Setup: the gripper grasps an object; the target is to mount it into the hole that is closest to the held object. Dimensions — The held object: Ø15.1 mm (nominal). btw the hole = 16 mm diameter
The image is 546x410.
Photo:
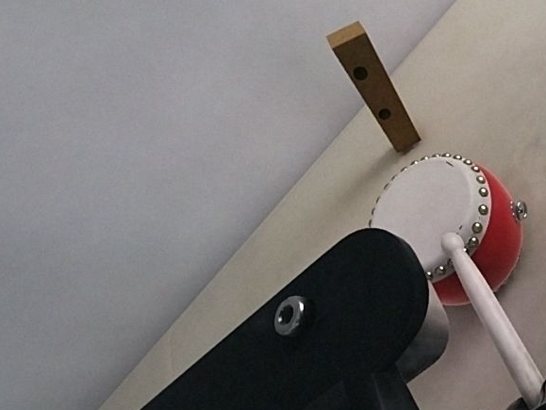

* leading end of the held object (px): (446, 234)
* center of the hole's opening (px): (360, 73)
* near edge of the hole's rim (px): (357, 67)
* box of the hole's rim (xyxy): [353, 66, 367, 80]
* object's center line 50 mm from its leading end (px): (481, 297)
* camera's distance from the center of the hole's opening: 41.8 cm
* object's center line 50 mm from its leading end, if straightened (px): (479, 295)
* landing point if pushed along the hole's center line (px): (360, 73)
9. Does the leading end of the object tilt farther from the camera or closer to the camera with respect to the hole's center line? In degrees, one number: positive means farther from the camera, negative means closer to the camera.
-5
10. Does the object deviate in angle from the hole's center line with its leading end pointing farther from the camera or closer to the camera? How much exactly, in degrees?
closer, 5°
